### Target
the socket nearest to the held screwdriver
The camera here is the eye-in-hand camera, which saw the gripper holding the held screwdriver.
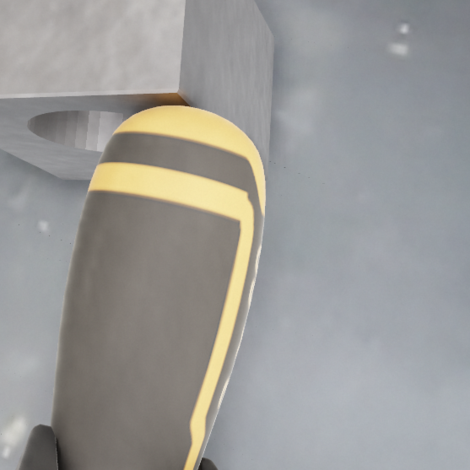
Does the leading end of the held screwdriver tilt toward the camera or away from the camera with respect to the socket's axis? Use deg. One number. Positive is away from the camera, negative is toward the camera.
-2.4
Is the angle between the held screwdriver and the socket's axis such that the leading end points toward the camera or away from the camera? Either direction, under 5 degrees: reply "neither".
neither
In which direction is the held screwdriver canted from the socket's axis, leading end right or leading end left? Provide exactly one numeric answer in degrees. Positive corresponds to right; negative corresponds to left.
8.6
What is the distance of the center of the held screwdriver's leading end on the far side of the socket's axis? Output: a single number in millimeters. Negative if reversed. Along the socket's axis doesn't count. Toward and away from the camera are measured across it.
-23.9
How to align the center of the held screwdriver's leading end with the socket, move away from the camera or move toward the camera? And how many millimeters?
23.9 mm away
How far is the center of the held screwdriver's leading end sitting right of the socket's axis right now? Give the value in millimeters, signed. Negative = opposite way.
17.0
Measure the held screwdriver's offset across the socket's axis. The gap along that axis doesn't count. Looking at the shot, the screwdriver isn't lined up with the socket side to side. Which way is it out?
Right
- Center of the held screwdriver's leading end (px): (196, 112)
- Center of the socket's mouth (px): (107, 134)
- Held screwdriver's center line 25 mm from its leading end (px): (165, 246)
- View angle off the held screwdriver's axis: 75.7 degrees
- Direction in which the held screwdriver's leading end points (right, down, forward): [0.23, -0.95, 0.19]
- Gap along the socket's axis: 0.7 mm
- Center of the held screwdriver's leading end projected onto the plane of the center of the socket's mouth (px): (196, 109)
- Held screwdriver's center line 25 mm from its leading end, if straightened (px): (186, 249)
